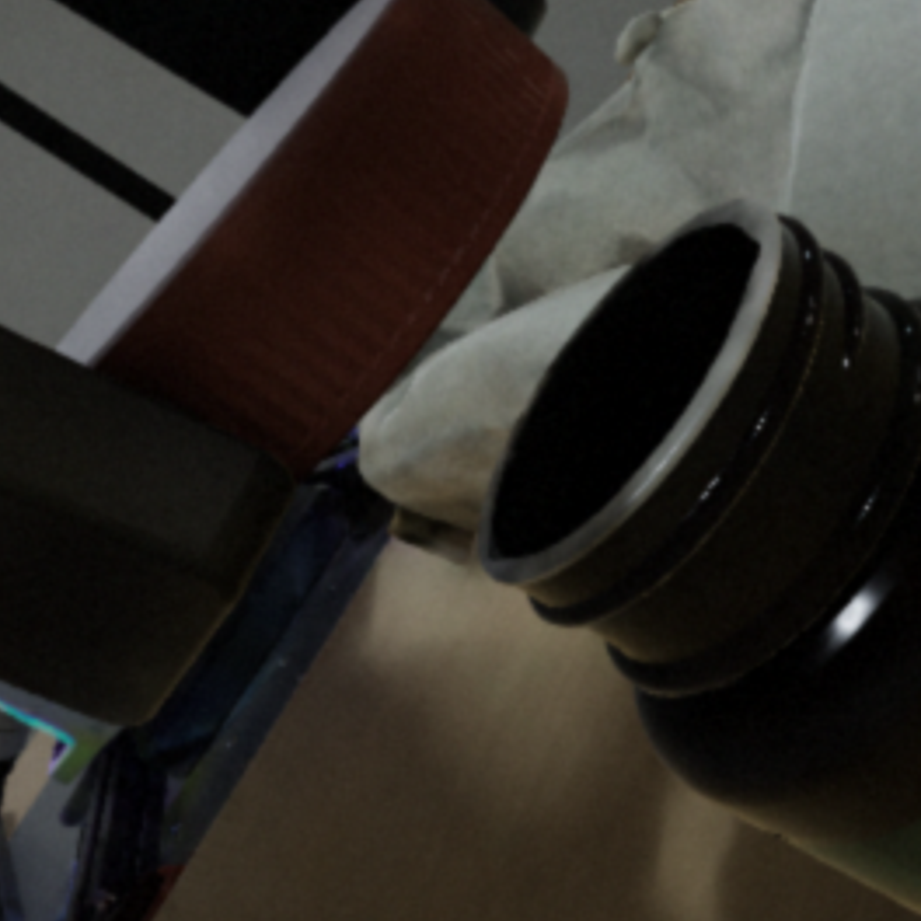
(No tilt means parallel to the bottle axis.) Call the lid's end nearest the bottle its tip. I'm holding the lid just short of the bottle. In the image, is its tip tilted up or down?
Down
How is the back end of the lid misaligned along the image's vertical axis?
Tilted up
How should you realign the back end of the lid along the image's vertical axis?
Tilt it down
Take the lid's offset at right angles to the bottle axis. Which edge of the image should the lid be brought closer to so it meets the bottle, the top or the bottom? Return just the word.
top
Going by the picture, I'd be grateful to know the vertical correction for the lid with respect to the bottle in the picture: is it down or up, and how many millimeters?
Up, 6 mm
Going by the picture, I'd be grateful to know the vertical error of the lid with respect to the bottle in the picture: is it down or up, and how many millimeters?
Down, 6 mm
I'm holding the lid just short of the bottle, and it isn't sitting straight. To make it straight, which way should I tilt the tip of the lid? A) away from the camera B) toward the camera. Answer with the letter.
B
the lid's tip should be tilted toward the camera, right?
yes
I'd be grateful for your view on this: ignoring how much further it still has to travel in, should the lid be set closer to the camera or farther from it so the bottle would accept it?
farther
